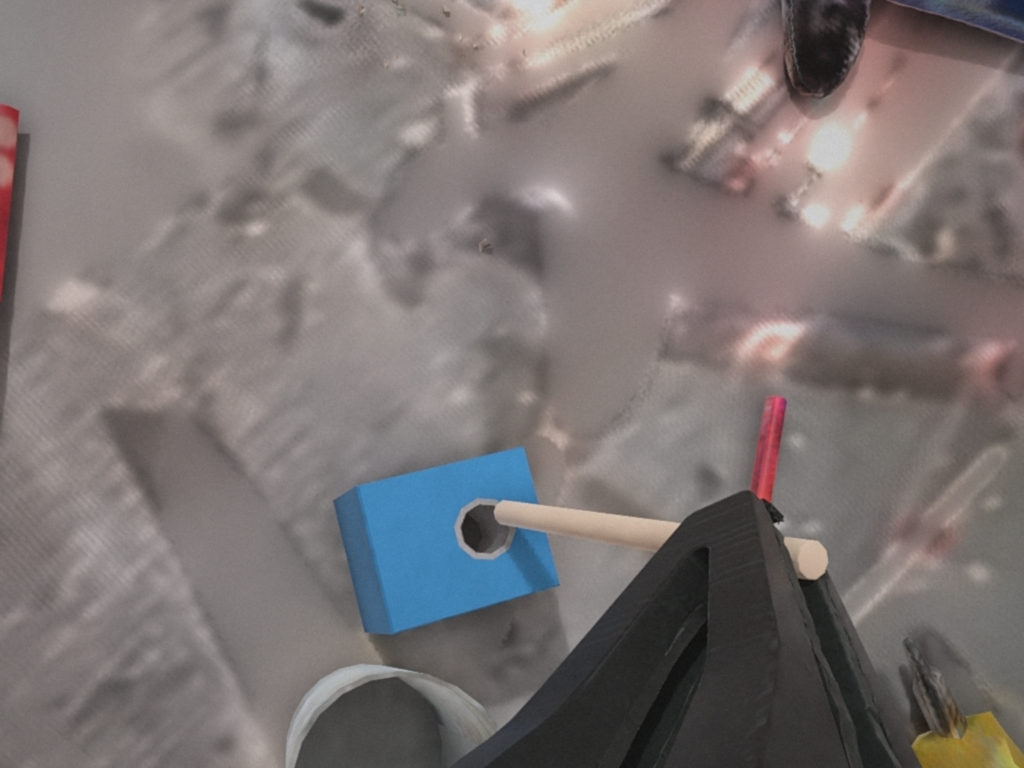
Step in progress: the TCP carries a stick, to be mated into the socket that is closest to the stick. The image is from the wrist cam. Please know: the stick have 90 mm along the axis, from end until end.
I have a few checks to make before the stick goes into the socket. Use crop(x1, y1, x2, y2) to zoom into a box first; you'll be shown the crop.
crop(450, 450, 600, 600)
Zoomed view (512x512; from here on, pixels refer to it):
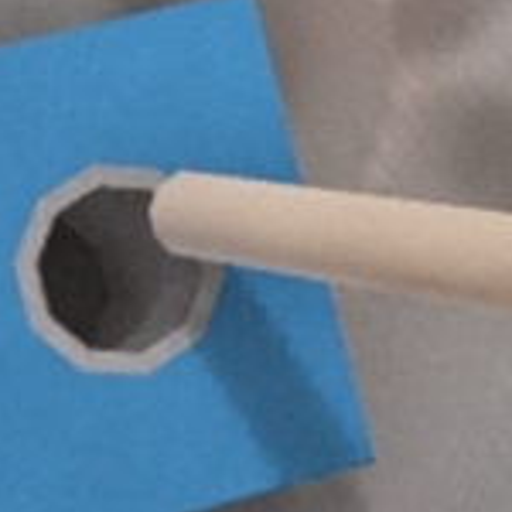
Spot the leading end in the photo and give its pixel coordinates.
(184, 213)
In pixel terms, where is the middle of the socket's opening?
(120, 269)
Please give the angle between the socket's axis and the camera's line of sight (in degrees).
18°
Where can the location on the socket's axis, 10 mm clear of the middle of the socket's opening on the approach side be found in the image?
(172, 255)
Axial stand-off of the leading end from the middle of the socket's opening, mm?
5.4 mm
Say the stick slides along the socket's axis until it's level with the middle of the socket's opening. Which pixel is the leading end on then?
(156, 221)
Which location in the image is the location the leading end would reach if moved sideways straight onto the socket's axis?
(147, 262)
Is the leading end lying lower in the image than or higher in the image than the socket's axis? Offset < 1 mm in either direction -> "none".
higher
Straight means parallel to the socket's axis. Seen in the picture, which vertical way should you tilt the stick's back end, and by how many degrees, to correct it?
Up, 10°
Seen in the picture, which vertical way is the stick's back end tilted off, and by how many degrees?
Down, 10°
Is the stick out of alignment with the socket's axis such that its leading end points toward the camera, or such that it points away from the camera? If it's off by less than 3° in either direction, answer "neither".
toward
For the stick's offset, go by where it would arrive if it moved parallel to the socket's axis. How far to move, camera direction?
2.9 mm toward the camera.
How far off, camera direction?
2.9 mm too far from the camera.
